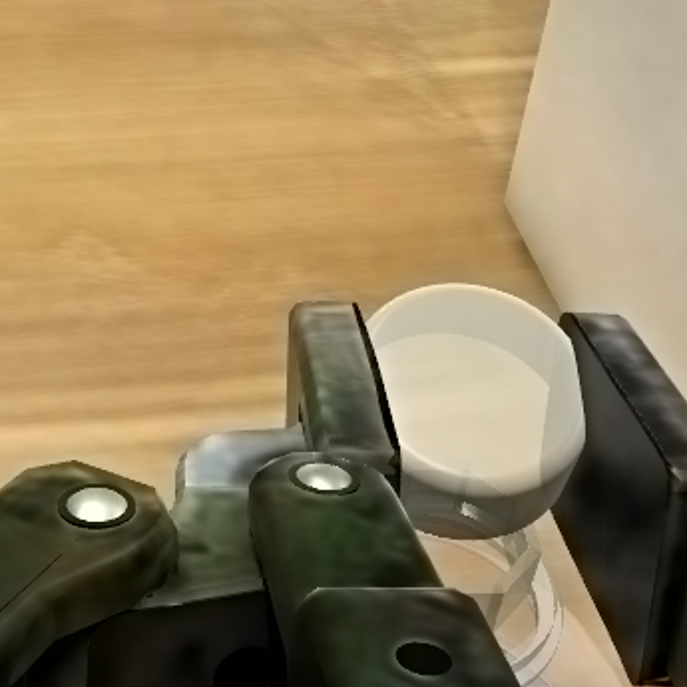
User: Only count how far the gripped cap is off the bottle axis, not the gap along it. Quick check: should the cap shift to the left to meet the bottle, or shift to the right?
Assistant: It should shift to the right.
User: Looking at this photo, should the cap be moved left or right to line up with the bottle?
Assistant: It should be moved right.
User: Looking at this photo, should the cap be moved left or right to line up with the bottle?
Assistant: It should be moved right.
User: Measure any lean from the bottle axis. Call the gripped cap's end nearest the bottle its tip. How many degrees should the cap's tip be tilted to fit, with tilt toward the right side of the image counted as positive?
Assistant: 3°
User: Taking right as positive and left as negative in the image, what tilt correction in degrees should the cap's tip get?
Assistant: 3°
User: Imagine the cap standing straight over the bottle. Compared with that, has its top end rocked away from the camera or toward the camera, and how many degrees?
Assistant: Toward the camera, 13 degrees.
